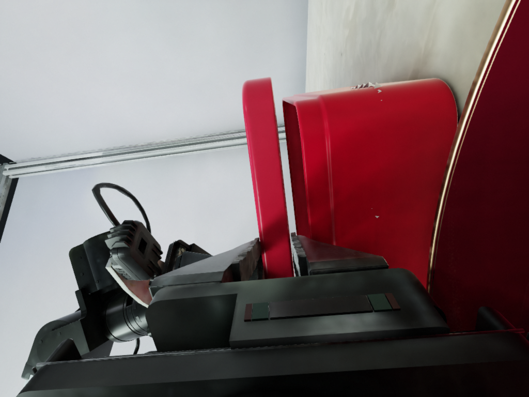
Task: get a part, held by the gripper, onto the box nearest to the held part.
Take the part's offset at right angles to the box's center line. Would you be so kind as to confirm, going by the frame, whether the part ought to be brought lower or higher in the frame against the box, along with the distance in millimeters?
Lower, 1.7 mm
